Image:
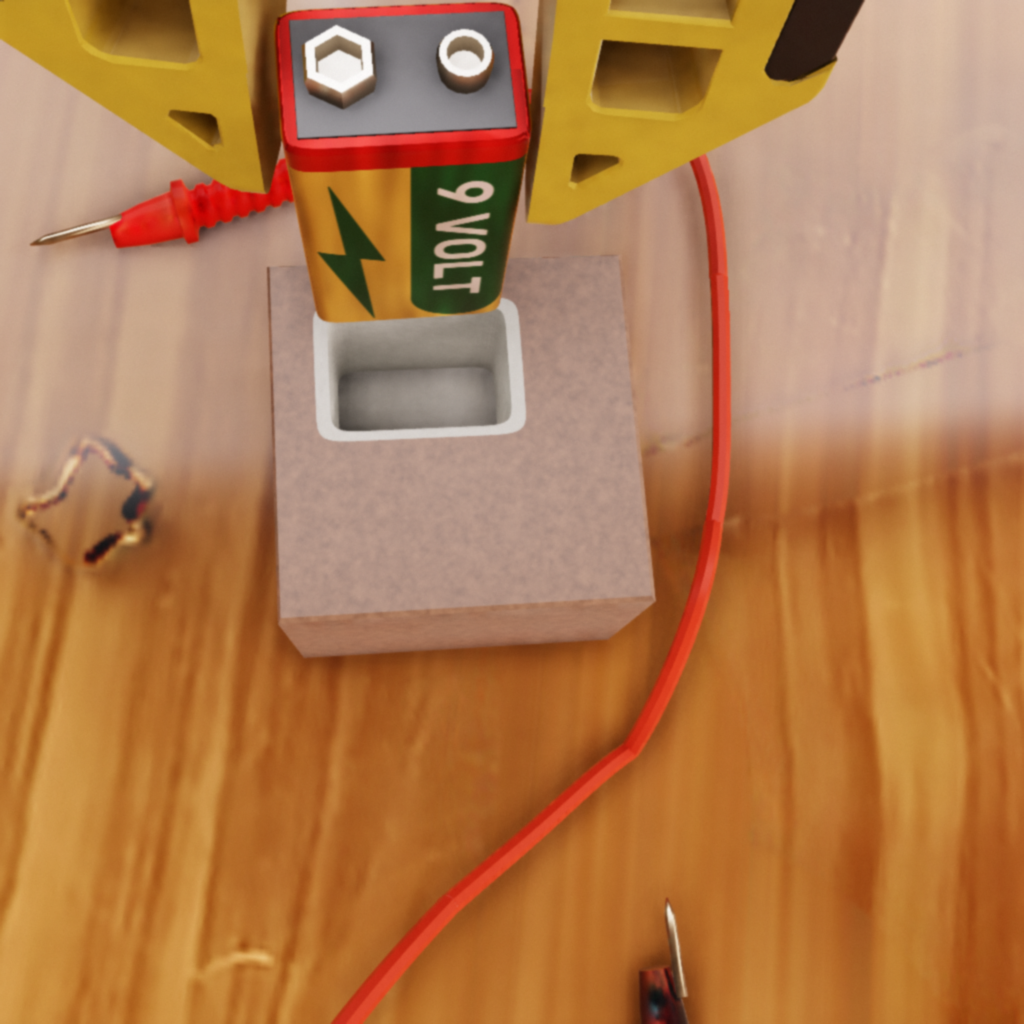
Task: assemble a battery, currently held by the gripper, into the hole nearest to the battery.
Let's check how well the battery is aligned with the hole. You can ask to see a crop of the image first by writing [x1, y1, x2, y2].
[120, 0, 680, 560]
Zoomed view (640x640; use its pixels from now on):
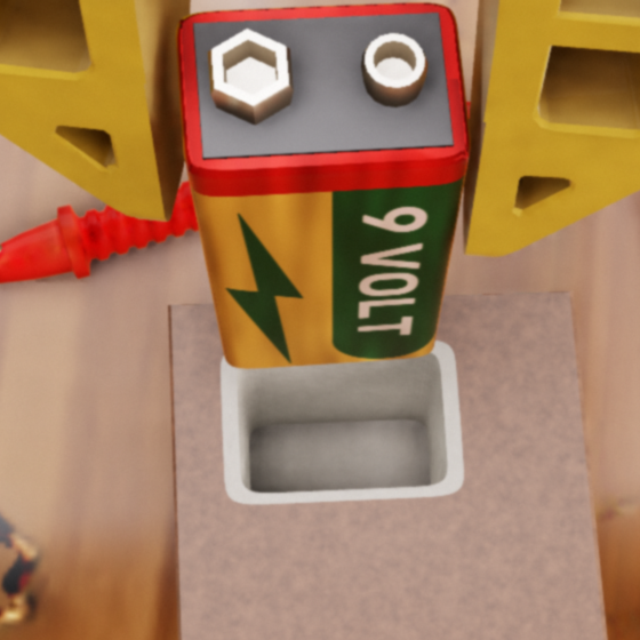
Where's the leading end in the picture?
(325, 301)
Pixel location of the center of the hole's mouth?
(342, 420)
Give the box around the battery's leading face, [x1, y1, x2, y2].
[215, 232, 436, 373]
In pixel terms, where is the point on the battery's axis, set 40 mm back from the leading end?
(323, 117)
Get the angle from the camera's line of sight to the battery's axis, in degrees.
24 degrees
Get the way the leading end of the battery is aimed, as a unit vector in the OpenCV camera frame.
[-0.08, 0.21, 0.97]
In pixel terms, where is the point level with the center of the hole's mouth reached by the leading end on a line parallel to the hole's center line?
(327, 401)
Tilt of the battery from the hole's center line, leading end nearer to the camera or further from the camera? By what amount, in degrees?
Further, 1 degree
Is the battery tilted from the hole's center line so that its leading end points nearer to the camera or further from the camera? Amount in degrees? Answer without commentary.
Further, 1 degree
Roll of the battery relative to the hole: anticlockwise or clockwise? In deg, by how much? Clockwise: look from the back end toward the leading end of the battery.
Anticlockwise, 2 degrees
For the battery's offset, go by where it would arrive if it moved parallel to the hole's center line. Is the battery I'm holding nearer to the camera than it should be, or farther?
It's farther than it should be.
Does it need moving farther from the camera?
No.
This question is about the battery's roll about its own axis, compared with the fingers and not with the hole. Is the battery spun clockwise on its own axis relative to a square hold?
No
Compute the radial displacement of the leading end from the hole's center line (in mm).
3.4 mm
